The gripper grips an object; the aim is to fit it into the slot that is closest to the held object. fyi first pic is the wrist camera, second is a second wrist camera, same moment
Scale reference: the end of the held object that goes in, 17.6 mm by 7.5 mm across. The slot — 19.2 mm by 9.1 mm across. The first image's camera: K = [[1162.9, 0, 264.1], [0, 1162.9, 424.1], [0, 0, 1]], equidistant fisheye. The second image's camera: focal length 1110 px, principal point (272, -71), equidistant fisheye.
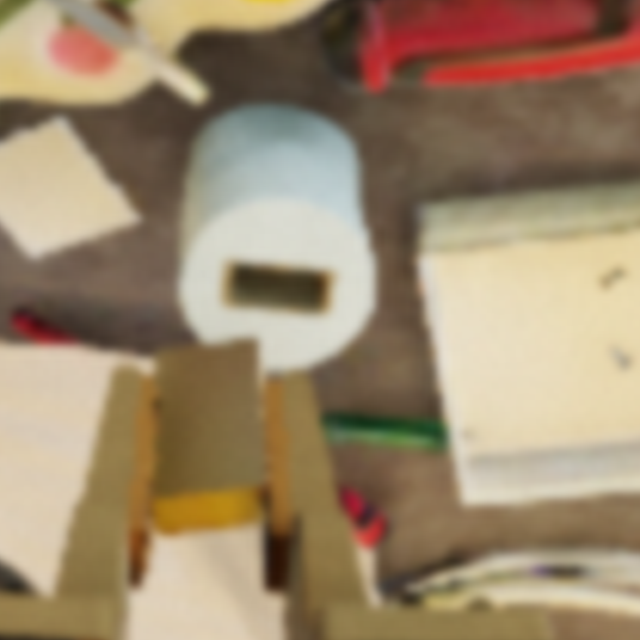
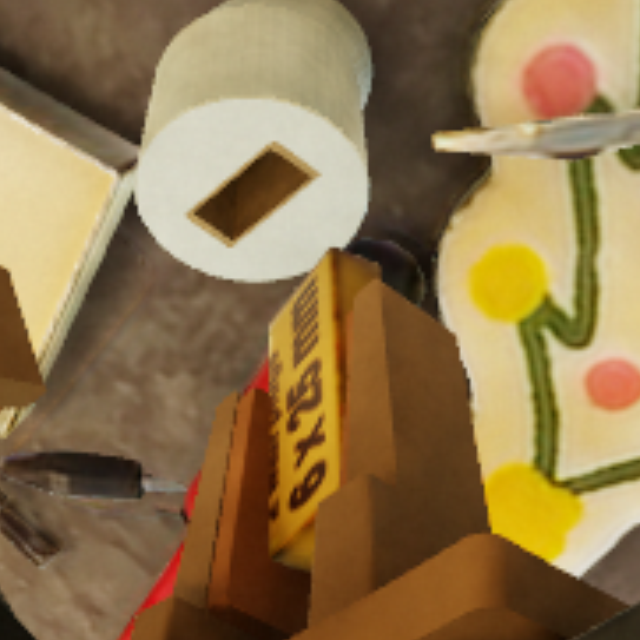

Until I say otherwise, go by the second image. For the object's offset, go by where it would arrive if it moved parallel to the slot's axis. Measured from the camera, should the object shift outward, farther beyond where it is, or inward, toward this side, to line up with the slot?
Outward
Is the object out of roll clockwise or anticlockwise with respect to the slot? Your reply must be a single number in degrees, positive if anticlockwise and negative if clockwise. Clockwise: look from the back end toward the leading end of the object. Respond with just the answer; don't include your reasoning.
+14
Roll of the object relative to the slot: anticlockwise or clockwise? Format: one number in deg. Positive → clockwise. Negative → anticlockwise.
-14
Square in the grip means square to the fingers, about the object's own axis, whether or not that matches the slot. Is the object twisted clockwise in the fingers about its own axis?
No
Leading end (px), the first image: (210, 361)
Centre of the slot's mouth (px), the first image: (278, 288)
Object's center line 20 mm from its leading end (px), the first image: (211, 428)
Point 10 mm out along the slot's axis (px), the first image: (280, 313)
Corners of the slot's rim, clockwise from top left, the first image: (231, 263), (329, 273), (322, 313), (226, 304)
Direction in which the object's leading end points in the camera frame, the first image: [-0.05, -0.57, 0.82]
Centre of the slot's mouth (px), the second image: (251, 195)
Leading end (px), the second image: (322, 291)
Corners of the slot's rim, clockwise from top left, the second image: (192, 212), (271, 145), (311, 177), (232, 242)
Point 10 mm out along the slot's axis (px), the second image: (249, 233)
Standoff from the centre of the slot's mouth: 33 mm
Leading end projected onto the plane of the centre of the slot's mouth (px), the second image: (317, 154)
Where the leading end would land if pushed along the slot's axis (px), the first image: (210, 272)
